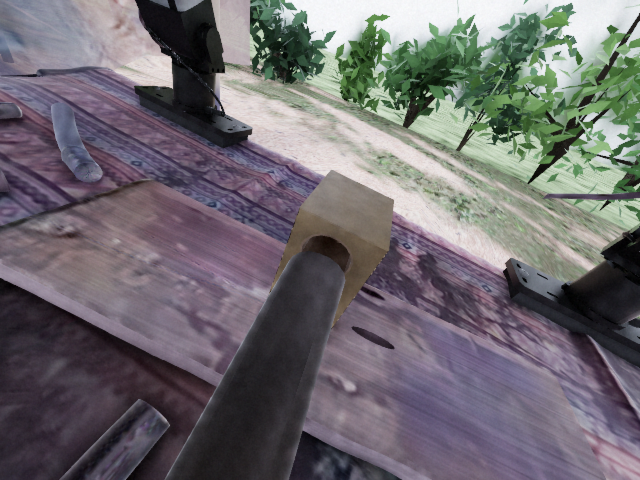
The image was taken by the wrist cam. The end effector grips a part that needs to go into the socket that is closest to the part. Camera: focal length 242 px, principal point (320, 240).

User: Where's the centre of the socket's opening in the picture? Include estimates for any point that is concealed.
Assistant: (325, 257)

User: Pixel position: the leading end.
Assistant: (315, 274)

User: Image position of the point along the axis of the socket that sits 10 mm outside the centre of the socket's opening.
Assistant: (319, 270)

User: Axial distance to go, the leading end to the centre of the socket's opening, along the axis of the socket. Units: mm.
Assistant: 24.2 mm

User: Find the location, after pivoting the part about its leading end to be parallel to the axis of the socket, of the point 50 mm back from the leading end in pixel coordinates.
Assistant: (247, 420)

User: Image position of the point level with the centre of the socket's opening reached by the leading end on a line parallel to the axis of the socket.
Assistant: (331, 240)

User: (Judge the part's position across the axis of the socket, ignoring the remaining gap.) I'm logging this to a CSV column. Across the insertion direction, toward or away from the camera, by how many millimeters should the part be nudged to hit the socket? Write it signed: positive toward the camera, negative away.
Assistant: -10.6

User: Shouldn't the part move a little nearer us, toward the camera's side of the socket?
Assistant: No

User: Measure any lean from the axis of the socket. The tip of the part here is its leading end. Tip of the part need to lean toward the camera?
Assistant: No

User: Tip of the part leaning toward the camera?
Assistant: Yes
